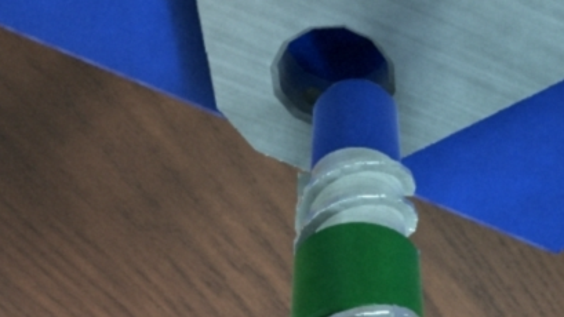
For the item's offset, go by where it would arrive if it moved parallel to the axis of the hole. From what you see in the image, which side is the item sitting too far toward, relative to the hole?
The right
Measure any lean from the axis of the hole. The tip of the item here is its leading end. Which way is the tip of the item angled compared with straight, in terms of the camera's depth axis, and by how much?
Toward the camera, 5°
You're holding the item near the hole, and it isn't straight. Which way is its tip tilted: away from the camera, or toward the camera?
toward
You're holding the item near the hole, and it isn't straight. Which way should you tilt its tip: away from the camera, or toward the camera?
away
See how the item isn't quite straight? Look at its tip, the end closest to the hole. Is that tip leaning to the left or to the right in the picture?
Left
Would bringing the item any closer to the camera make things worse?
No
